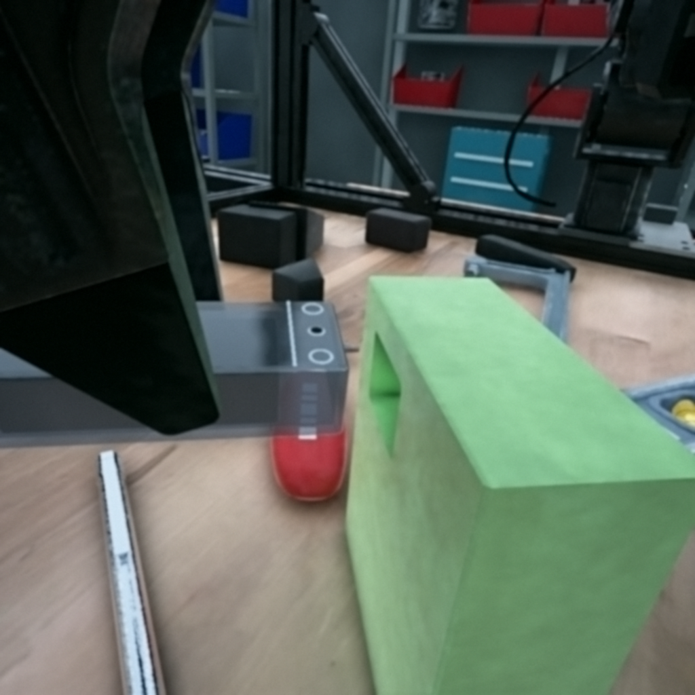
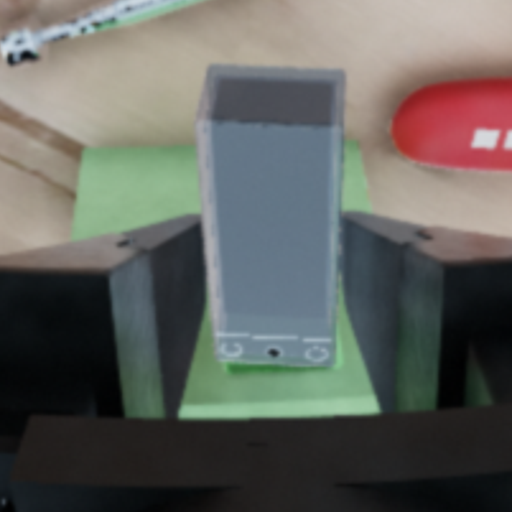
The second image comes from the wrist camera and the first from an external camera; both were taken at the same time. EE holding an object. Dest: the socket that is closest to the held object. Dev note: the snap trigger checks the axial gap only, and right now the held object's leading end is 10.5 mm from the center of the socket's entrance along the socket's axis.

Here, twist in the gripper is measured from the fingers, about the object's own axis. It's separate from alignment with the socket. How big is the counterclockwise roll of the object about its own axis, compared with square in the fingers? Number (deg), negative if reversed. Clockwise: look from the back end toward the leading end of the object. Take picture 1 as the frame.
-6
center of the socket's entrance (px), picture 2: (281, 338)
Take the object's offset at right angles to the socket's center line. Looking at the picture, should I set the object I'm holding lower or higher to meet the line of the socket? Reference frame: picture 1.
lower
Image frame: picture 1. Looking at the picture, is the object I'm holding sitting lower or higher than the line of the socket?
higher
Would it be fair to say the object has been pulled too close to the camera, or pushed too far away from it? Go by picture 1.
pulled
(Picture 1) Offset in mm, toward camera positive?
4.8 mm
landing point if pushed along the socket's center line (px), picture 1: (387, 364)
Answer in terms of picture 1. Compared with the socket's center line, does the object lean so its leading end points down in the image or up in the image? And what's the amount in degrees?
1° up
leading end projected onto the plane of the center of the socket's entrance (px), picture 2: (277, 364)
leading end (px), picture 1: (338, 365)
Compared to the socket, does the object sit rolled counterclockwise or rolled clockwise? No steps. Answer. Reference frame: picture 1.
clockwise
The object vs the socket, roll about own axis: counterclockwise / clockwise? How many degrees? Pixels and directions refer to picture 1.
8° clockwise
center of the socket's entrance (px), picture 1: (382, 391)
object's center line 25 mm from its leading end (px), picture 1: (214, 367)
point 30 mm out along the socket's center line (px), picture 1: (243, 393)
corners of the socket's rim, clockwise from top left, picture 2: (221, 309), (334, 304), (344, 367), (223, 373)
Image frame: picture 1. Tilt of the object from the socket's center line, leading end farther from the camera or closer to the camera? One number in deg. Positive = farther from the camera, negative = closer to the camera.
0
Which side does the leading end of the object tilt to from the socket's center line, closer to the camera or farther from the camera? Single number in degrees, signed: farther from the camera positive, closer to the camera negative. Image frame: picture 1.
0
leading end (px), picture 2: (277, 335)
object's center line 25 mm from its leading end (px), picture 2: (275, 254)
